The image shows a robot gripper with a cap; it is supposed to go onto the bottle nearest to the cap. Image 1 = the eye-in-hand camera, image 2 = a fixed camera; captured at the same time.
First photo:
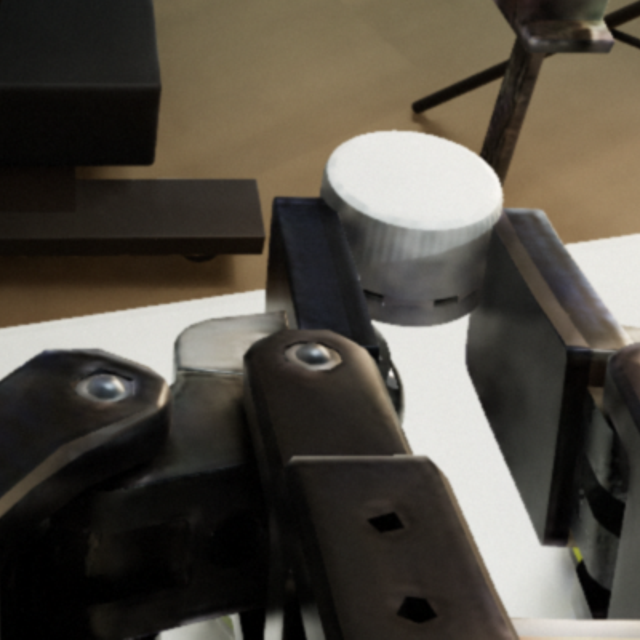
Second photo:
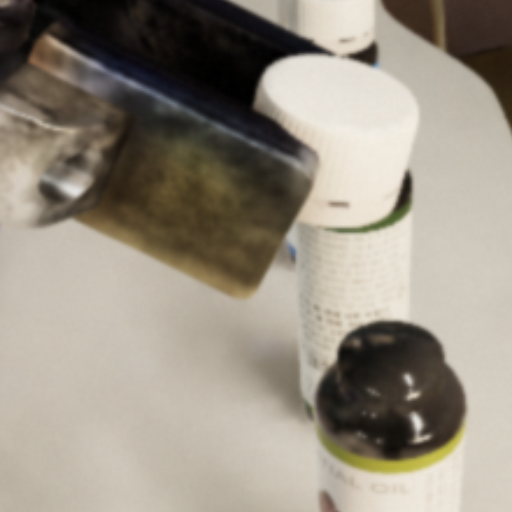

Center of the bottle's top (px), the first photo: (334, 352)
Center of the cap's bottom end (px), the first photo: (397, 270)
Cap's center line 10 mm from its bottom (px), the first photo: (409, 202)
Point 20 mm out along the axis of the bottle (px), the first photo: (358, 261)
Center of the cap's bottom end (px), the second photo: (318, 181)
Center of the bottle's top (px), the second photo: (390, 353)
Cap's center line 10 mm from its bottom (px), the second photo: (334, 116)
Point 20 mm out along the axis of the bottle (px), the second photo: (393, 243)
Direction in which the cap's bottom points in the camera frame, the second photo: [-0.28, 0.78, 0.56]
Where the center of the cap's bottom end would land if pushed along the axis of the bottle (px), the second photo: (322, 357)
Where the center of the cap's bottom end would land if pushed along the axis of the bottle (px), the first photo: (356, 413)
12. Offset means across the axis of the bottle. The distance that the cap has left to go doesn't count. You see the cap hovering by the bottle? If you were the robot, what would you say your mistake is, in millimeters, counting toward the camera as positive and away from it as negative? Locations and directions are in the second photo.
+1 mm
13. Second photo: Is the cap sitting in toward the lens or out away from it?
in
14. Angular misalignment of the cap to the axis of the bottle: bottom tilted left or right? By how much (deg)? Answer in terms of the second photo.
12° left
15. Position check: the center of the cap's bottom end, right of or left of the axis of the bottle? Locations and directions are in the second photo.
Left
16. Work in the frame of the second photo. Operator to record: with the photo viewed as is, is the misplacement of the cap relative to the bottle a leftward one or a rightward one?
Leftward
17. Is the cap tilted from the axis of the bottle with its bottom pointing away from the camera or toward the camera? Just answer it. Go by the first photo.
Toward
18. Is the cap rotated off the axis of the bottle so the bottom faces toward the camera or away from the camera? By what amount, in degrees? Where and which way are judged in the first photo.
11° toward
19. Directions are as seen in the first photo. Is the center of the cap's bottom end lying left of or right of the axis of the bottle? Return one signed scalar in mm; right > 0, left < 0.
5
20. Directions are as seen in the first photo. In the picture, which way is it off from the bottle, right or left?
right
